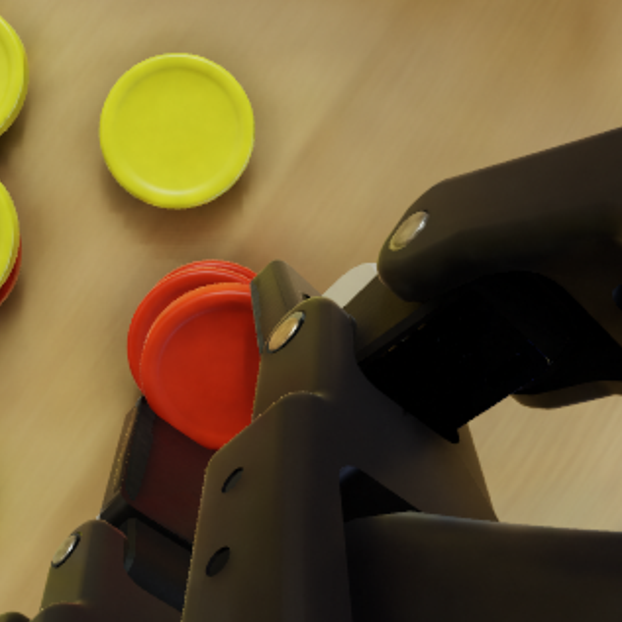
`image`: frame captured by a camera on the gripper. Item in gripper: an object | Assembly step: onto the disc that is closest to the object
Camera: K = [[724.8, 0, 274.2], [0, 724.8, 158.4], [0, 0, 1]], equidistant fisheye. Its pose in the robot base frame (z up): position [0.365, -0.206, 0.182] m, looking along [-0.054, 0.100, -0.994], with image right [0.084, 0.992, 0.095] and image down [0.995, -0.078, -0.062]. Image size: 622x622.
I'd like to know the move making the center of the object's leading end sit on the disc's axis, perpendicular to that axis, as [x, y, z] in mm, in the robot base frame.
[-1.1, -3.9, 0.0]
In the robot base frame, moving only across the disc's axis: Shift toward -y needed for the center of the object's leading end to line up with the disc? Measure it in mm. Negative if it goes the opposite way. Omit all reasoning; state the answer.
3.9
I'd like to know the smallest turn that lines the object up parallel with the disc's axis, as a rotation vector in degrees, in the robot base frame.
[-2, -10, 0]
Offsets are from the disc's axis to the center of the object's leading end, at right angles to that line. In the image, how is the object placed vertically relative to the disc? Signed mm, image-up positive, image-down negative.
-0.8 mm
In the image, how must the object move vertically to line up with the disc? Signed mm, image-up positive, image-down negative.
+0.8 mm
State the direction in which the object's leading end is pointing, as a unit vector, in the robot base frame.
[-0.18, 0.03, -0.98]
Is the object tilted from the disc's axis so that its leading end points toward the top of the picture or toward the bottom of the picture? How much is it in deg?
11 degrees up
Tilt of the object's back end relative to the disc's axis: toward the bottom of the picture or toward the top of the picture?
down
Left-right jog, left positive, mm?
3.9 mm
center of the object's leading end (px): (229, 363)
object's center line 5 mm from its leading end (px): (230, 374)
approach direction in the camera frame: [-0.09, 0.06, 0.99]
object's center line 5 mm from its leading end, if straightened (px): (230, 370)
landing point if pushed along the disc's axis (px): (228, 354)
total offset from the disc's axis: 4.0 mm
